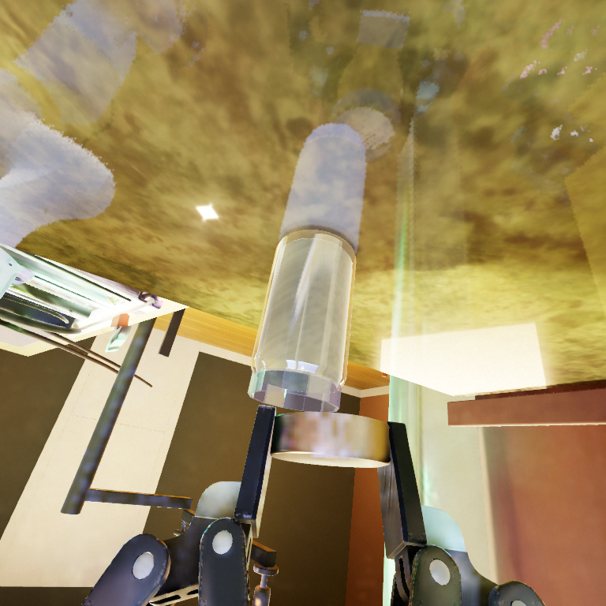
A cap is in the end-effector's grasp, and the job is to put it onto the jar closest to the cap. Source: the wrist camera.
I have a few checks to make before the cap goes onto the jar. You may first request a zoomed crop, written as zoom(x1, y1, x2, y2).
zoom(230, 230, 570, 570)
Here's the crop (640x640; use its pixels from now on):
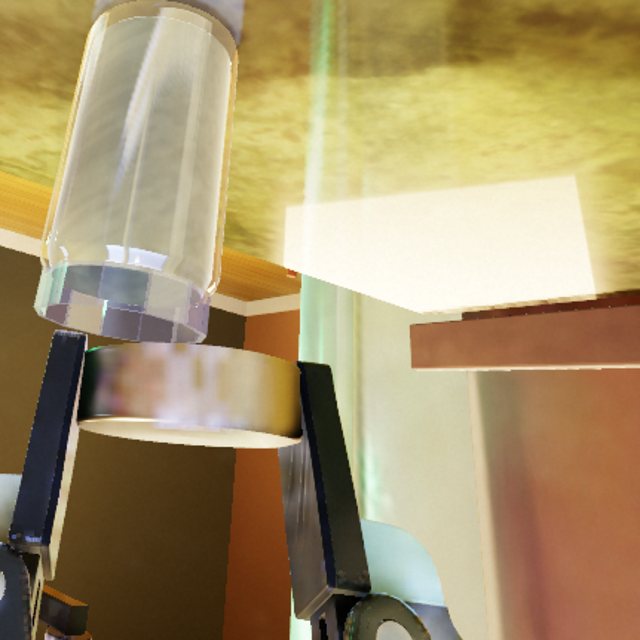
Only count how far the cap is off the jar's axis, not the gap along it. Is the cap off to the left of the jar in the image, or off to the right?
It's off to the right.
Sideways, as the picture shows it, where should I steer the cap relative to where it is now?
Further left
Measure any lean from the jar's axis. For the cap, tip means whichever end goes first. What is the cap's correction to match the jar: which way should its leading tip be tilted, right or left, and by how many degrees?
Right, 4 degrees
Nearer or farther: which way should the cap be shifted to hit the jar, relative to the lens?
Farther
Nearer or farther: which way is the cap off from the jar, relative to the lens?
Nearer
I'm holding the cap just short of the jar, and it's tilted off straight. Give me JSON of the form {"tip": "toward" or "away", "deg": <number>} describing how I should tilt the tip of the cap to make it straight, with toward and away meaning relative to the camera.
{"tip": "toward", "deg": 4}
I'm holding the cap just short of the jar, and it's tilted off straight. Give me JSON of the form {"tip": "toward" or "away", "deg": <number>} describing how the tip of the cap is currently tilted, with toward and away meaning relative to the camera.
{"tip": "away", "deg": 4}
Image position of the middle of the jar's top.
(119, 326)
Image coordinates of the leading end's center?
(188, 367)
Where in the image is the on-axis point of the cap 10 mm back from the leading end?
(186, 420)
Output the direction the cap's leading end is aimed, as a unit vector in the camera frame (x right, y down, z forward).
[0.08, -0.86, 0.51]
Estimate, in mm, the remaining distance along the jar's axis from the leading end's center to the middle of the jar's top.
7 mm
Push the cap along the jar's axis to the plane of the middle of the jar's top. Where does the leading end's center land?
(192, 332)
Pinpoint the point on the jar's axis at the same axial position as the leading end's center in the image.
(114, 359)
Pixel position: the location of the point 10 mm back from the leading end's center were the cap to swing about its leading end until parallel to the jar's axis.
(182, 420)
